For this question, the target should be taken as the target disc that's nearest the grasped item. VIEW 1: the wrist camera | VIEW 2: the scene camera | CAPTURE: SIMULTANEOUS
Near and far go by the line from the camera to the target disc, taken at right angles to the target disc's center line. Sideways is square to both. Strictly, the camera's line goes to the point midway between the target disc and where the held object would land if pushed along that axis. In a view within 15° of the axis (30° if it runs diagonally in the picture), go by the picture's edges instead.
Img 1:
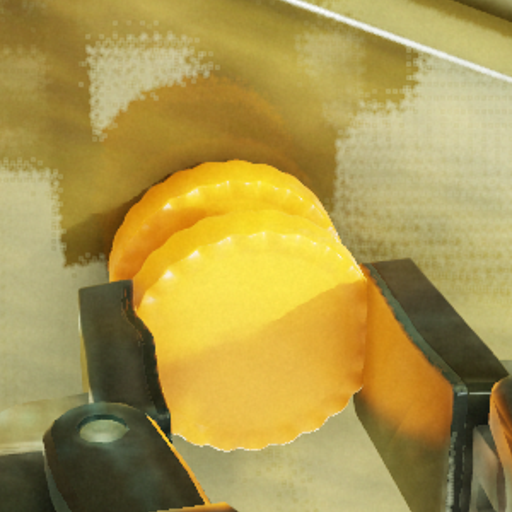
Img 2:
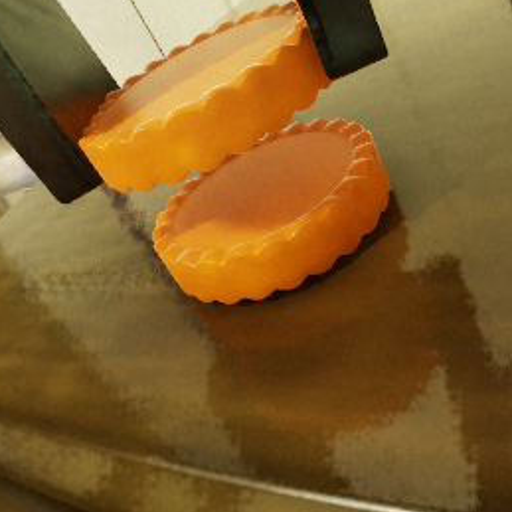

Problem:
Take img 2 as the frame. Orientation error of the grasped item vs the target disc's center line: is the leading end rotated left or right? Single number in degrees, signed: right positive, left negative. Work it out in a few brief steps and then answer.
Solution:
Leading end at (218, 112)
10 mm back along its center line: (177, 42)
If it were straight, that would be at (178, 41)
The difference has a component of 1.6 px left
At about 8.7 px/mm, that's 1.6 / 8.7 = 0.2 mm
Its back end leans asin(0.2 / 10) = 1° that way, so its leading end points right
So: +1

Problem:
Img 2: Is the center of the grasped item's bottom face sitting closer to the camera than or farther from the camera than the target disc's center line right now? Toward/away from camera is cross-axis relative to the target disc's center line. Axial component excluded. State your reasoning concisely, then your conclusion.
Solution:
Img 2: leading end at (218, 112), target disc at (257, 181)
Img 1: leading end at (242, 319), target disc at (230, 287)
Let g be the gap along the axis, d the offset away from img 2's camera, and s the offset to the right in img 2
s ≈ -0.1 mm
In img 2 it looks 9.5 mm out along the axis: 0.91 g + 0.41 d = 9.5
In img 1 it looks 4.5 mm out along the axis: 0.53 g + 0.85 d - 0.03 s = 4.5
Solving: g = 11.2 mm, d = -1.7 mm
So: closer

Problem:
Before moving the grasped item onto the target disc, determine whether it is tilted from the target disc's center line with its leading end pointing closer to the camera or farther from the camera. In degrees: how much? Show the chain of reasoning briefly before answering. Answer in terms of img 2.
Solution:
Leading end at (218, 112)
10 mm back along its center line: (177, 42)
If it were straight, that would be at (178, 41)
The difference has a component of 0.2 px closer to the camera
At about 1.29 px/mm, that's 0.2 / 1.29 = 0.2 mm
Its back end leans asin(0.2 / 10) = 1° that way, so its leading end points farther from the camera
So: farther, 1 degree
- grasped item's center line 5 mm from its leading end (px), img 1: (250, 339)
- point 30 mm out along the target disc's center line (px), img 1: (274, 415)
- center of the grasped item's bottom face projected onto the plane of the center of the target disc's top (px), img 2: (259, 186)
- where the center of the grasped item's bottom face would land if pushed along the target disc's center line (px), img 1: (227, 277)

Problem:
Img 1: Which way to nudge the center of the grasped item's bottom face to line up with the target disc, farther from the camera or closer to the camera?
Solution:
farther

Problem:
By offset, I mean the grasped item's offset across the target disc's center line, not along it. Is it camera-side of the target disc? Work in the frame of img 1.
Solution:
Yes.
